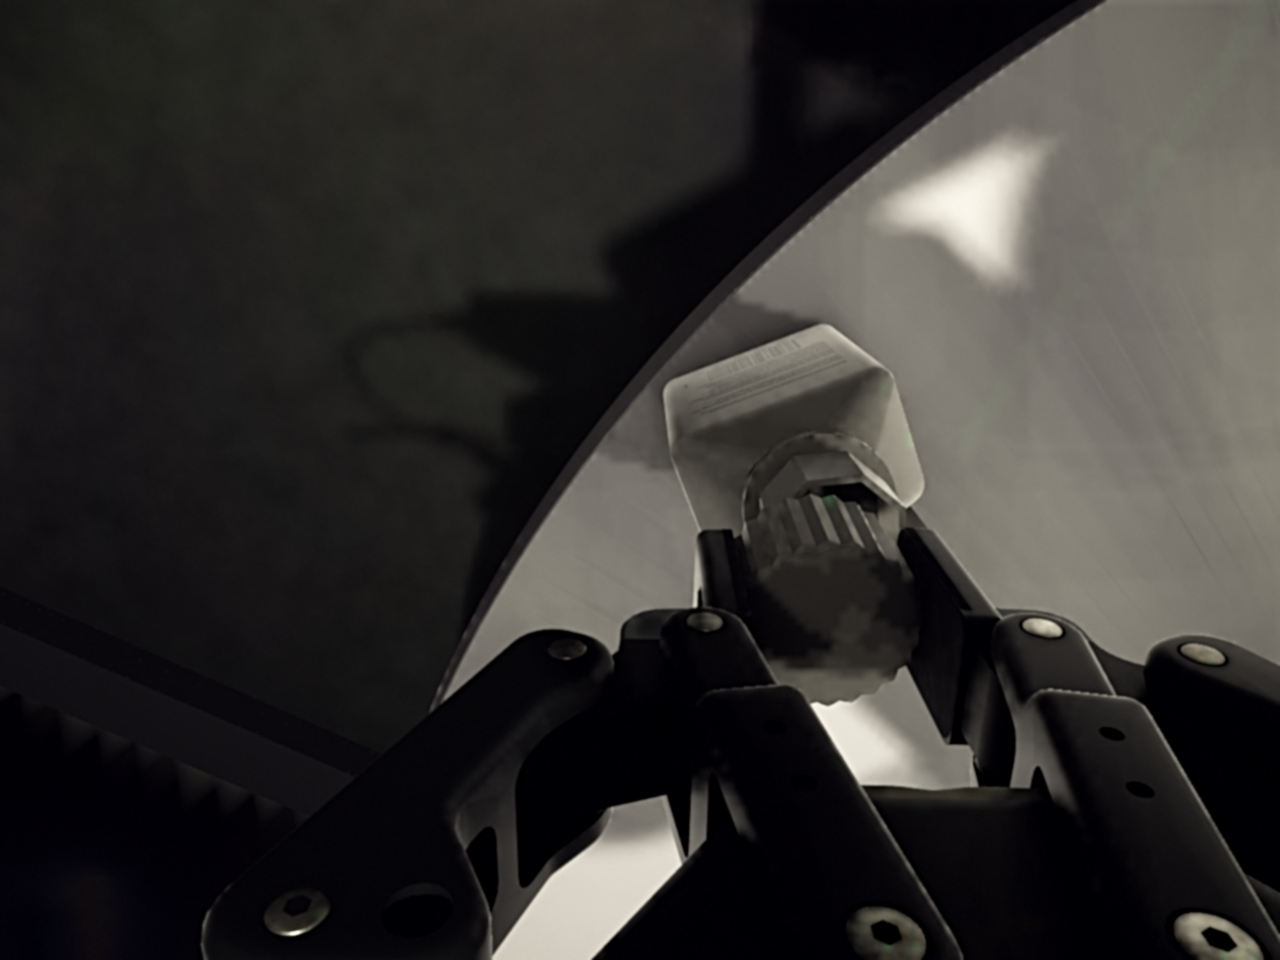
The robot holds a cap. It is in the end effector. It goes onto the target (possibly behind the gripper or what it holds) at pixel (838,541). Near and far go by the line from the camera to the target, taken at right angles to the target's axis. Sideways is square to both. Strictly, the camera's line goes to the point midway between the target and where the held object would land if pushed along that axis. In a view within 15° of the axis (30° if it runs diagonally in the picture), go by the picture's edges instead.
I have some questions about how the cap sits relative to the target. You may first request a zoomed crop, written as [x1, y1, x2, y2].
[630, 400, 990, 760]
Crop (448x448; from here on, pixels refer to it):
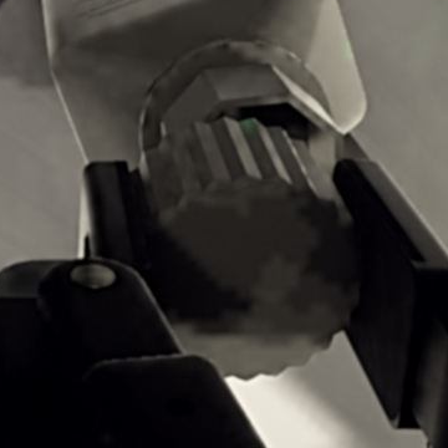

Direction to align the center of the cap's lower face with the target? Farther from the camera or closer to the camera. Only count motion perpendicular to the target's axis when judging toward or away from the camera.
closer

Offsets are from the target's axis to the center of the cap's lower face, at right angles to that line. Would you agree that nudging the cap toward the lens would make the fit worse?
No

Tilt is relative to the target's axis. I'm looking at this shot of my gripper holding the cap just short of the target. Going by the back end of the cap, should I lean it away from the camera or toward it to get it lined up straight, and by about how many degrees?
Toward the camera, 3.5°

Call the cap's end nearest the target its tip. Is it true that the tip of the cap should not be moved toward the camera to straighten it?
Yes

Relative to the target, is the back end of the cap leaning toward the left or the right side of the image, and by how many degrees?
Toward the left side, 2.0 degrees
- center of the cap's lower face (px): (223, 217)
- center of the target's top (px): (260, 176)
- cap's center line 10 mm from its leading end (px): (235, 251)
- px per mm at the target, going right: 6.6
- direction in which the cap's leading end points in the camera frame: [0.00, -0.38, 0.92]
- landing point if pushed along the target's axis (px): (217, 203)
